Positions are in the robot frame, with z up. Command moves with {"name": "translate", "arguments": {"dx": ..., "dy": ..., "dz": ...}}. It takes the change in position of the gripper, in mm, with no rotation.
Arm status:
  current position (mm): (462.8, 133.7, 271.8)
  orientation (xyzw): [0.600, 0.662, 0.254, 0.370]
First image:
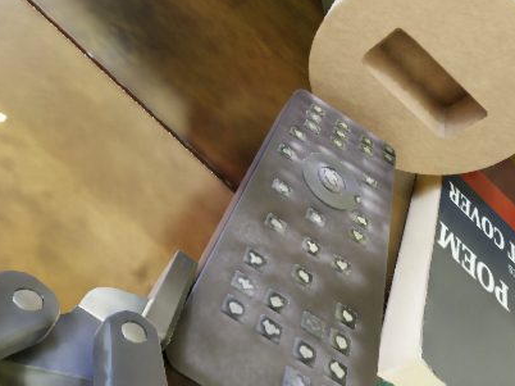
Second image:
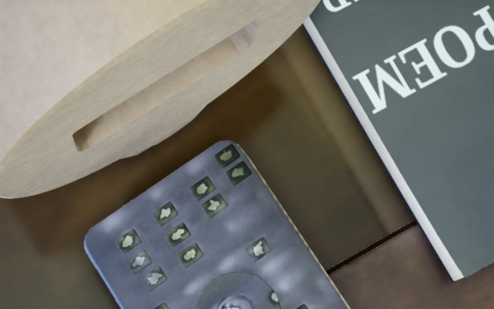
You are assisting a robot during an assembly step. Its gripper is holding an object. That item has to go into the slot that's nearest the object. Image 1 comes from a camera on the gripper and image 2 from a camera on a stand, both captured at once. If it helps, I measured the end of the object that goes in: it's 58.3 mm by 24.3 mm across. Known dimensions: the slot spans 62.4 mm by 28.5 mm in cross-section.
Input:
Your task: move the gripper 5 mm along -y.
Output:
{"name": "translate", "arguments": {"dx": 0.0, "dy": -5.0, "dz": 0.0}}
